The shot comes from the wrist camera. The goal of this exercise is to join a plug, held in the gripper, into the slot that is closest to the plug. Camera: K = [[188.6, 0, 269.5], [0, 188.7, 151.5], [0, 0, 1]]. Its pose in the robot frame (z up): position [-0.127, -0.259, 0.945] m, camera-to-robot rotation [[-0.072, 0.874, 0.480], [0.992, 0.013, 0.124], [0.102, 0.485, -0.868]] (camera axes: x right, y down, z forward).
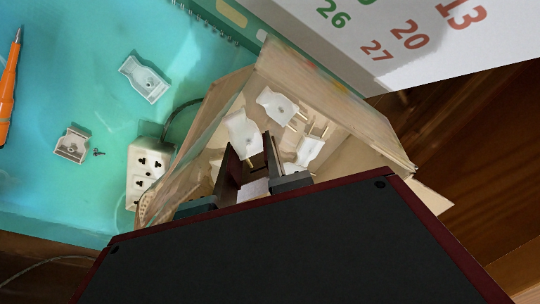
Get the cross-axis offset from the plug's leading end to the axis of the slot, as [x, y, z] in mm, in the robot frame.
[0.5, -0.9, 7.2]
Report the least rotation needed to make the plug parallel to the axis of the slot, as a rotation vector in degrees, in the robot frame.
[4, -9, 0]
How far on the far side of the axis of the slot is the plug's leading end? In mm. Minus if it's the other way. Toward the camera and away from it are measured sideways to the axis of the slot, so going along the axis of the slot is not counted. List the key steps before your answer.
Leading end at x=260, y=163, slot at x=260, y=168
Gap along the axis ≈ 1.3 mm
Pushed straight in, it lands at x=261, y=164
Its miss has a component of 3.6 px farther from the camera
Scale that way ≈ 0.52 px/mm
Offset = 3.6 / 0.52 = 6.9 mm
=> 6.9
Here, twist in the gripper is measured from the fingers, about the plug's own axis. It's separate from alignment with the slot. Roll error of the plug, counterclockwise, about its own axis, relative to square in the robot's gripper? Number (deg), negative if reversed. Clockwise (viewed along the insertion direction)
8
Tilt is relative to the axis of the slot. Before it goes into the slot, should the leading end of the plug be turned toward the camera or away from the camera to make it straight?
toward
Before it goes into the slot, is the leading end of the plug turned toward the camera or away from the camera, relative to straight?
away
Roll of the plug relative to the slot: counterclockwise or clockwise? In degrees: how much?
5° counterclockwise
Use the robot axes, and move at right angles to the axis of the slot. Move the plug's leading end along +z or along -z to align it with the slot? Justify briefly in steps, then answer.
Move right ≈ -2.5 mm, along [-0.43, 0.88, -0.20]
Move farther from the camera ≈ -6.9 mm, along [0.09, -0.18, -0.98]
z: -2.5 × -0.2 + -6.9 × -0.98 = 7.3 mm
=> +z
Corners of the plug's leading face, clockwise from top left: x=250, y=166, x=270, y=157, x=270, y=159, x=250, y=168
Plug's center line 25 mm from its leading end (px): x=250, y=145
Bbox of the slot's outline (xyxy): [249, 163, 271, 173]
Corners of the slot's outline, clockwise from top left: x=249, y=171, x=271, y=163, x=271, y=165, x=249, y=173
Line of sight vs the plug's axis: 50°
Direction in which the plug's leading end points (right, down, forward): [0.35, 0.70, 0.62]
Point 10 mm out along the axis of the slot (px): x=256, y=160
